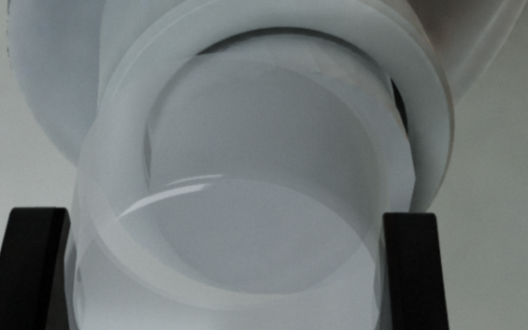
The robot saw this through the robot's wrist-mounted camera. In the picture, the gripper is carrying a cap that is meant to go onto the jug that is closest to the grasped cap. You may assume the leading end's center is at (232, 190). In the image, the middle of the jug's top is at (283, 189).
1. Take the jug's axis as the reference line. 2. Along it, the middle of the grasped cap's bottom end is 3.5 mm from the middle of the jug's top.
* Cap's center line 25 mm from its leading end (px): (226, 304)
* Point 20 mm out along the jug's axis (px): (293, 269)
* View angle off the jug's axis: 33°
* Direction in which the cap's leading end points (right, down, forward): [-0.02, -0.59, 0.81]
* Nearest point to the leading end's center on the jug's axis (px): (285, 202)
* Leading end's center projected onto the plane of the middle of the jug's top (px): (231, 177)
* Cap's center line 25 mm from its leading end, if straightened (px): (238, 295)

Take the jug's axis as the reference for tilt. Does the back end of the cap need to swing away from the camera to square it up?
No

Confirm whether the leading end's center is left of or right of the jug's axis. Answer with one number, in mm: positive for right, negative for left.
-7.5

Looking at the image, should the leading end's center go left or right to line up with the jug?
Right

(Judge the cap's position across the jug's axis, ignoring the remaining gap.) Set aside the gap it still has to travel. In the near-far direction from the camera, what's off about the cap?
It's too near the camera.

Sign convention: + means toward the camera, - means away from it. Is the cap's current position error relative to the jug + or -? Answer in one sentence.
The error is +.
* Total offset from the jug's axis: 8.1 mm
